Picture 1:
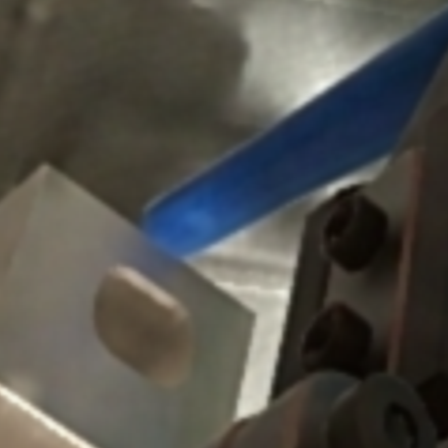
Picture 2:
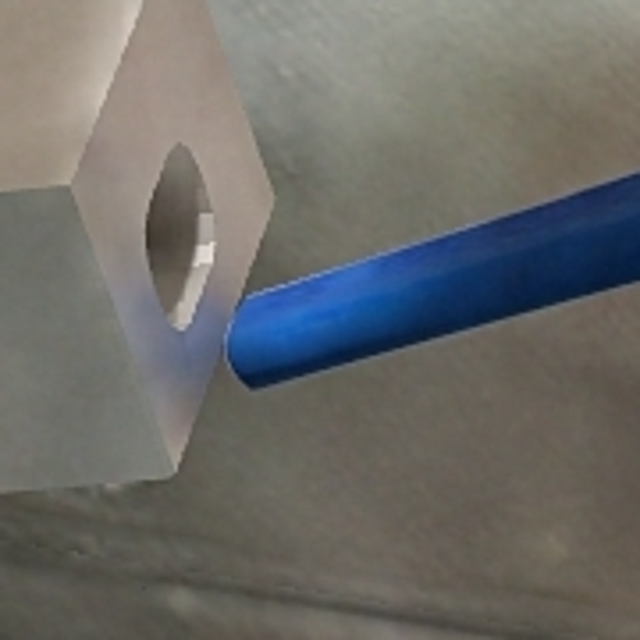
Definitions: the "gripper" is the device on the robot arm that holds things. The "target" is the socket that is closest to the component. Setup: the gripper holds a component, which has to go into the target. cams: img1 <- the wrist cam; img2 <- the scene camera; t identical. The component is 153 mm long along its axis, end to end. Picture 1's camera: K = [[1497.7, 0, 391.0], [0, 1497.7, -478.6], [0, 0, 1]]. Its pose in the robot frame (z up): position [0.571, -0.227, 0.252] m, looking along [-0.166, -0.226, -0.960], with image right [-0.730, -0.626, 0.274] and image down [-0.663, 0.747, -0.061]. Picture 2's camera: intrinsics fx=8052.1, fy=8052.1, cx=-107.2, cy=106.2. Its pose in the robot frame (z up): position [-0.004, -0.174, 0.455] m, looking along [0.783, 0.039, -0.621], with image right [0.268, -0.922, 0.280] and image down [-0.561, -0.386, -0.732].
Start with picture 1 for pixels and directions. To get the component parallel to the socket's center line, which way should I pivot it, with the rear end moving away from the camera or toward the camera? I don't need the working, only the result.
Away
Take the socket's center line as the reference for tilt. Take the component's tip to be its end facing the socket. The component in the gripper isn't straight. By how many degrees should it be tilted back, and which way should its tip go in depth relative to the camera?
11°, tip toward the camera
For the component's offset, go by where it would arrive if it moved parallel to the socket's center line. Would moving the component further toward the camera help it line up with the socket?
Yes
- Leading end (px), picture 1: [164, 233]
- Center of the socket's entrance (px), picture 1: [145, 326]
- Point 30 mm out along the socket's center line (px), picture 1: [300, 210]
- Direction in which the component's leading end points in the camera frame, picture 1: [-0.61, 0.57, 0.55]
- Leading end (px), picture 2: [236, 348]
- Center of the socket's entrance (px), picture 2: [180, 235]
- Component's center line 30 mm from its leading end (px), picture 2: [565, 246]
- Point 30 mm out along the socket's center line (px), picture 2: [539, 199]
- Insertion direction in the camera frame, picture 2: [-0.92, 0.10, 0.39]
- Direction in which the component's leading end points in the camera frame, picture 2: [-0.84, 0.28, 0.47]
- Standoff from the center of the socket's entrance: 0.6 mm
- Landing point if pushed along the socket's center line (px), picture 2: [229, 349]
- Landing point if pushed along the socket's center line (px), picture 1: [161, 236]
